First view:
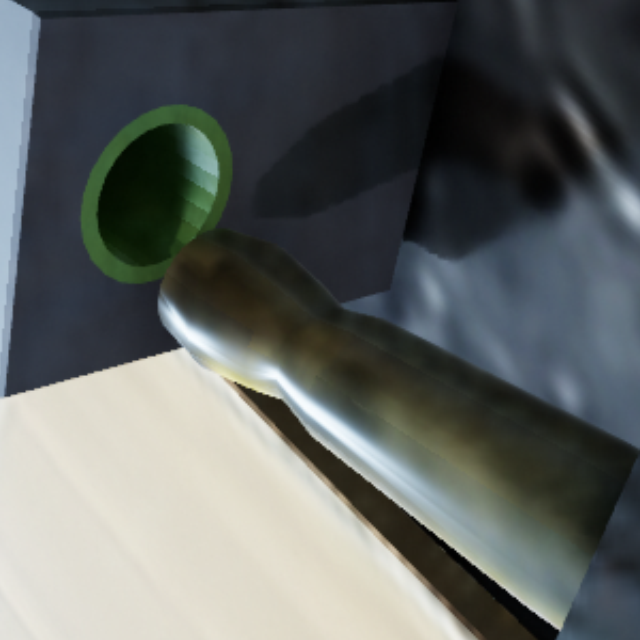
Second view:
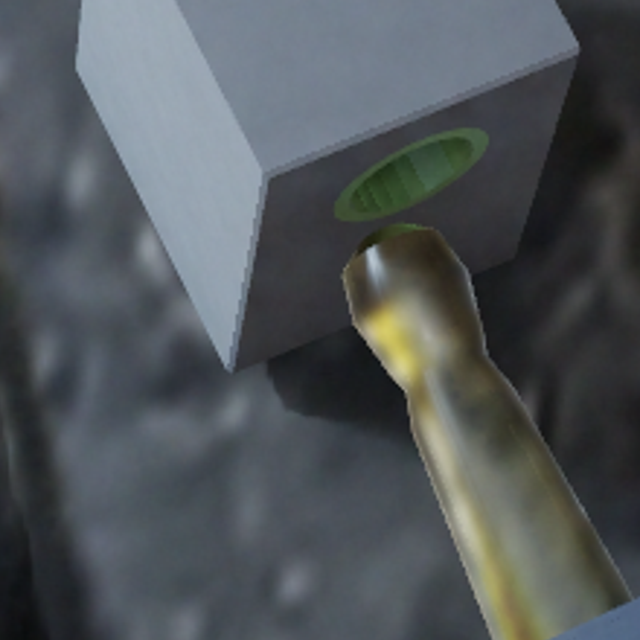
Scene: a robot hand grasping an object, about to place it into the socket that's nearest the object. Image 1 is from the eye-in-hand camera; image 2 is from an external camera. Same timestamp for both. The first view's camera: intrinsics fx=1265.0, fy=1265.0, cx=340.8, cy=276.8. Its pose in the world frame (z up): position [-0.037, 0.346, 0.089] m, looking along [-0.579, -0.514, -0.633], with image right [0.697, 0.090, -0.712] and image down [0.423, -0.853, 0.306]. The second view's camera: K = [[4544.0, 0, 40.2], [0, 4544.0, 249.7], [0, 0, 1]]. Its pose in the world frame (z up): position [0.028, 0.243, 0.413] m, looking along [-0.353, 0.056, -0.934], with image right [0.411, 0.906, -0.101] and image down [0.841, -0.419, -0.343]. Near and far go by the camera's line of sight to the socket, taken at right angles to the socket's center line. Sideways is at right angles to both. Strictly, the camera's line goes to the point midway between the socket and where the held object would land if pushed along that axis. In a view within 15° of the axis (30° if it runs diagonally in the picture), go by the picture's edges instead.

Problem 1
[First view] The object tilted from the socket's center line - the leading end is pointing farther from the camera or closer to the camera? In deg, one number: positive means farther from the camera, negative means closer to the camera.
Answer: -4

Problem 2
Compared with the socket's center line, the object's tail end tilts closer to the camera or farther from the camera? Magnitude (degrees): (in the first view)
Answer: 4° farther
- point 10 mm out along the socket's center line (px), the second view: (461, 270)
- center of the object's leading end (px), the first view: (186, 270)
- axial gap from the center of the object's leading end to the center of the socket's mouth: 4.1 mm
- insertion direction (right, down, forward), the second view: [-0.41, -0.84, 0.35]
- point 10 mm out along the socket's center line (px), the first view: (242, 248)
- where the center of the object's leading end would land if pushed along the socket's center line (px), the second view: (362, 196)
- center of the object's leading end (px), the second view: (382, 234)

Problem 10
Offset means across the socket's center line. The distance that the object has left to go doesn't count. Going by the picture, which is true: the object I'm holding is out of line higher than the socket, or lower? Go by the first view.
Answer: lower

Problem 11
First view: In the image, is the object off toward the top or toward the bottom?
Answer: Bottom
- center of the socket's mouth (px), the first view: (160, 196)
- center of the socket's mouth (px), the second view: (411, 175)
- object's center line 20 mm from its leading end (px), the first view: (375, 396)

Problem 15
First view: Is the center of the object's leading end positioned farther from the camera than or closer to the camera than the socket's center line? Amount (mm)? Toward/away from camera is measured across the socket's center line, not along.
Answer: 2.9 mm farther

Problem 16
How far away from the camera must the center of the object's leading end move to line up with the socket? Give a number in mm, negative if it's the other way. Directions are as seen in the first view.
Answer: -2.9
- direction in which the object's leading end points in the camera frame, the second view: [-0.37, -0.88, 0.31]
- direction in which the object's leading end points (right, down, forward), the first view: [-0.73, -0.44, 0.52]
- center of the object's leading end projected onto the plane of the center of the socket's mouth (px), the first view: (155, 249)
